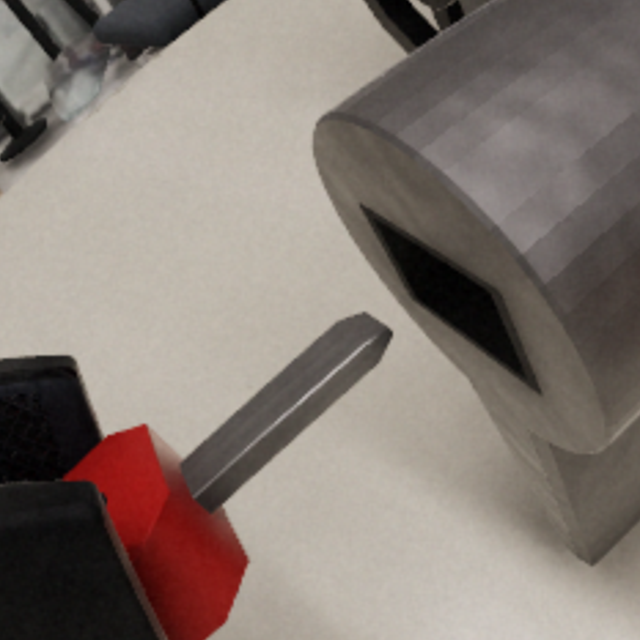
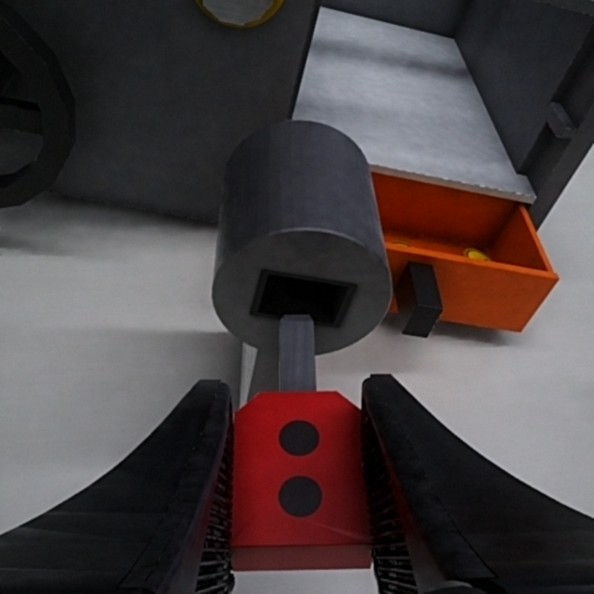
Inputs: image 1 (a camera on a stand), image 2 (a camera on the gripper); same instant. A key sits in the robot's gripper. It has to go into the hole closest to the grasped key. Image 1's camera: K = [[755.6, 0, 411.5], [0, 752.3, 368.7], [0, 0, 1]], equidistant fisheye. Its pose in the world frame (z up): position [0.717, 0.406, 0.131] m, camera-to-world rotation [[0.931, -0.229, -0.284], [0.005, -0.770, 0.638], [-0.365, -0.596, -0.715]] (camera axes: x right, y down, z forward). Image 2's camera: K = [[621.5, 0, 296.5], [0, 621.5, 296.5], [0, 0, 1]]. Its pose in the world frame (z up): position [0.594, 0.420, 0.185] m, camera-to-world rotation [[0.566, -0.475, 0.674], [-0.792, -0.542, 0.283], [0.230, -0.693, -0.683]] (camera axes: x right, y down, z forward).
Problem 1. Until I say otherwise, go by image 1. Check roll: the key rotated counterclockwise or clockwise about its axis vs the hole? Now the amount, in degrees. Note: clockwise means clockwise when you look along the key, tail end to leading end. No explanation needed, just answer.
14° counterclockwise
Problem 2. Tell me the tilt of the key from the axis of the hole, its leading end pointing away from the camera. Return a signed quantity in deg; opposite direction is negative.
-1
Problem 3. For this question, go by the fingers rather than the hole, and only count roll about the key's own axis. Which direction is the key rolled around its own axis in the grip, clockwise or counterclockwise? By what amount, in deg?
0°
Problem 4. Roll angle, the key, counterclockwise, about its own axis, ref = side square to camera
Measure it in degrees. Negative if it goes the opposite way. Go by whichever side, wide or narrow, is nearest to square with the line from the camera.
-28
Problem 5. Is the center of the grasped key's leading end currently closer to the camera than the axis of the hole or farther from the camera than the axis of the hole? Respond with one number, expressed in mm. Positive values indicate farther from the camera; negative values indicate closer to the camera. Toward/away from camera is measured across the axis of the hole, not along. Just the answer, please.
0.5
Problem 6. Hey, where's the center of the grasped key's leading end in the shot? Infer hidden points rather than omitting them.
[379, 321]
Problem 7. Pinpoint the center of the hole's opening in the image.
[447, 295]
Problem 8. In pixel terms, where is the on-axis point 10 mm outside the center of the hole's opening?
[376, 356]
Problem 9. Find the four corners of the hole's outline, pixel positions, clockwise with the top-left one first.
[371, 215], [489, 291], [528, 381], [416, 298]
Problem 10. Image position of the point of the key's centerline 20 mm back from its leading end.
[236, 450]
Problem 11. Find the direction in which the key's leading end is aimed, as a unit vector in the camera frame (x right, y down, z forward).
[0.73, -0.67, 0.13]
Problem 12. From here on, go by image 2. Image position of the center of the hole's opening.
[302, 299]
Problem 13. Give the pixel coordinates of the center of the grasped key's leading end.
[296, 315]
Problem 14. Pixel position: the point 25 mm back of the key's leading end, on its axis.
[298, 402]
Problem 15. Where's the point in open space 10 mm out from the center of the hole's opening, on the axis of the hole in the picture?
[303, 329]
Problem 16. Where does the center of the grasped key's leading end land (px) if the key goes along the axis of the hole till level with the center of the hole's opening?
[295, 294]
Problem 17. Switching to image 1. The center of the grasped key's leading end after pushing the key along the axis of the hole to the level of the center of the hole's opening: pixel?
[431, 278]
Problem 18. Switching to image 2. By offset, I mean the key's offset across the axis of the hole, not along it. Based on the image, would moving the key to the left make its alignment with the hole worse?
Yes
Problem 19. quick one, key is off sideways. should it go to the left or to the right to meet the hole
to the right
